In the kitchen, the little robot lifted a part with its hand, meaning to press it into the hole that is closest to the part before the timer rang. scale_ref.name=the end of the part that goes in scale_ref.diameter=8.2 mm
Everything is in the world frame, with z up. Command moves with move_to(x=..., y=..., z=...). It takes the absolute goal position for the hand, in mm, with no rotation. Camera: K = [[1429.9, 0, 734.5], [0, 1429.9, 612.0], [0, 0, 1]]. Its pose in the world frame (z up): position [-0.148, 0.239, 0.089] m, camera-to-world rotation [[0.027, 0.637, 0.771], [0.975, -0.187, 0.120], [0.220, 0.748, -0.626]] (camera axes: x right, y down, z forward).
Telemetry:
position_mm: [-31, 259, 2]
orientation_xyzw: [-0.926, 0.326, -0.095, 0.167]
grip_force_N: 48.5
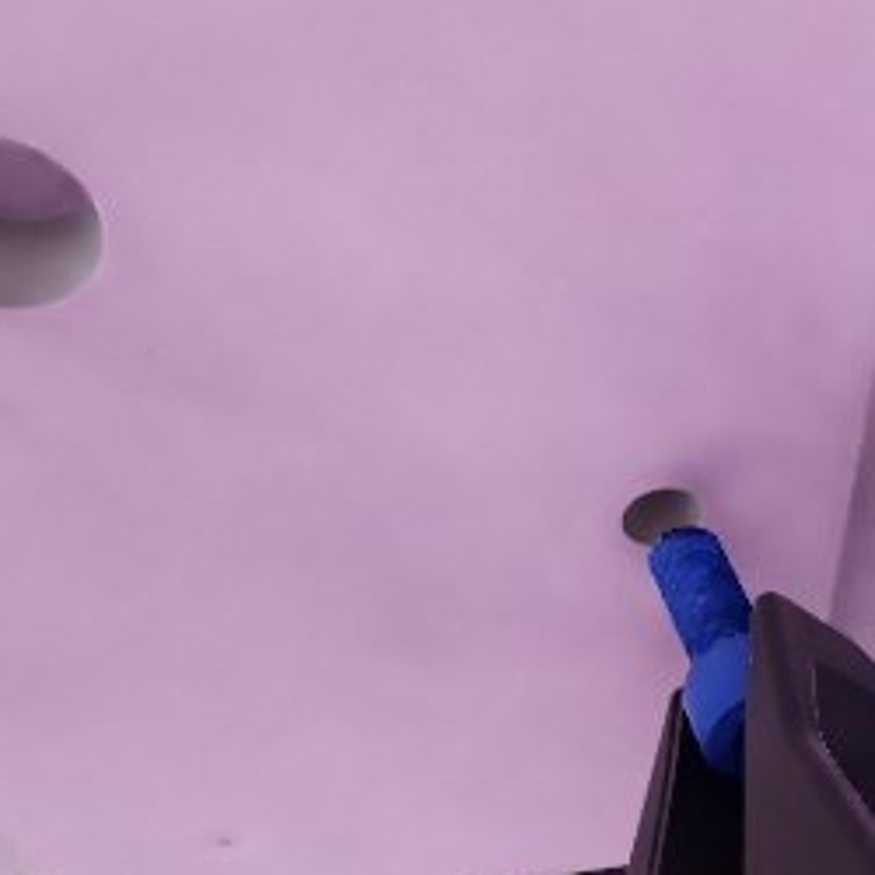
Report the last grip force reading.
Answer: 48.5 N
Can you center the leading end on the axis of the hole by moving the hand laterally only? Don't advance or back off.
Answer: move_to(x=-29, y=258, z=2)
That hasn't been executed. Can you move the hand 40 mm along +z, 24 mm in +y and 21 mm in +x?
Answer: move_to(x=-10, y=283, z=42)
